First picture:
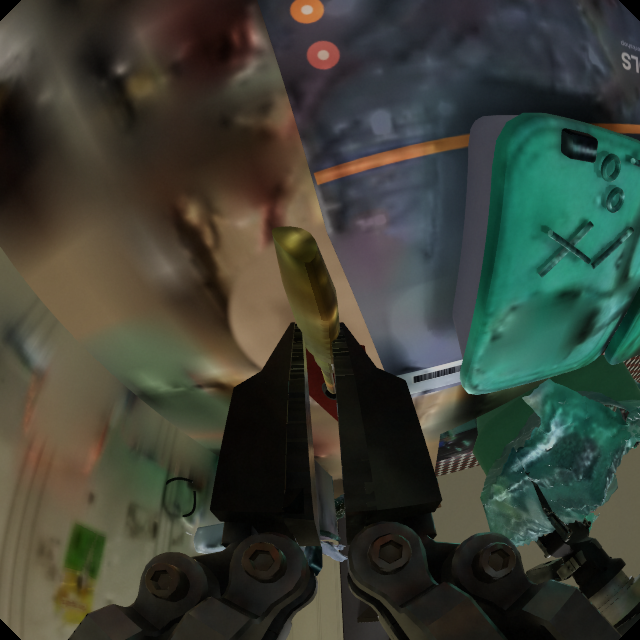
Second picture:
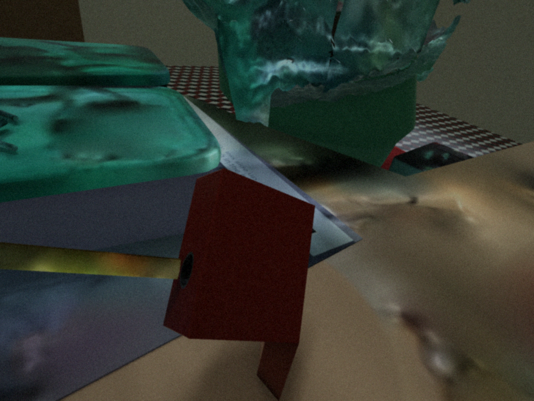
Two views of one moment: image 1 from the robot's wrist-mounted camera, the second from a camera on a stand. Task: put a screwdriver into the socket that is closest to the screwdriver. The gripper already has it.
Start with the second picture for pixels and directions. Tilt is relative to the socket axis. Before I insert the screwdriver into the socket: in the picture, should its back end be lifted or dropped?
Lifted
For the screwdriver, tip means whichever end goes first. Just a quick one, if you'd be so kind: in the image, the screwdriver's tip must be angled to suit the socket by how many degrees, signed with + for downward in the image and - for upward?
+5°
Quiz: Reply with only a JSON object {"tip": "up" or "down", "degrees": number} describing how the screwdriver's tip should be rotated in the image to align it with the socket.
{"tip": "down", "degrees": 5}
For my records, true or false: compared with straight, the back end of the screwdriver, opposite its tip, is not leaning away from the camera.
False
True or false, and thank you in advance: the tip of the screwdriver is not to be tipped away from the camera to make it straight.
False
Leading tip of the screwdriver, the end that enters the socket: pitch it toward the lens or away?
Away
